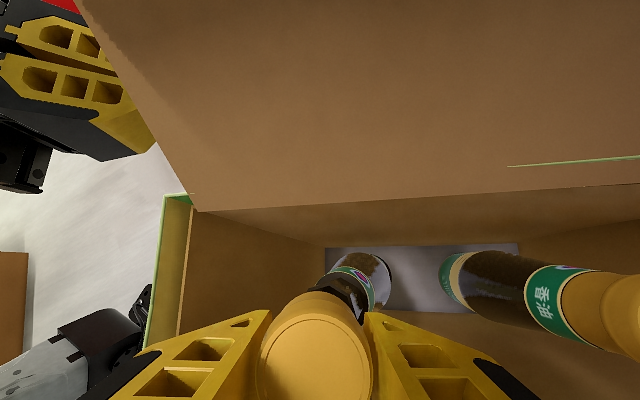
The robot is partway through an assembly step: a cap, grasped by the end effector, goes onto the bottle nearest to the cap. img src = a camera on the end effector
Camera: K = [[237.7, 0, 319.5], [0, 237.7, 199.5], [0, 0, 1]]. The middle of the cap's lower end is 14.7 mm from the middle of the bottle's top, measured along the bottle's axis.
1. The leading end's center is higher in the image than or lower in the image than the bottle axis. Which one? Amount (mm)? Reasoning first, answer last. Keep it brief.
Leading end at (316, 335), bottle at (326, 314)
Gap along the axis ≈ 14.7 mm
Pushed straight on, it lands at (325, 326)
Its miss has a component of 11.6 px down in the image
Scale that way ≈ 2.38 px/mm
Offset = 11.6 / 2.38 = 4.9 mm
Final answer: 4.9 mm lower
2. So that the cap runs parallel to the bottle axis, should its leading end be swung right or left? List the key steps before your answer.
Leading end at (316, 335)
30 mm back along its center line: (314, 368)
If it were straight, that would be at (287, 367)
The difference has a component of 25.2 px right
At about 3.4 px/mm, that's 25.2 / 3.4 = 7.4 mm
Its rear end leans asin(7.4 / 30) = 14° that way, so its leading end points left
Final answer: Right
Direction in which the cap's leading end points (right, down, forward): [0.01, 0.25, 0.97]
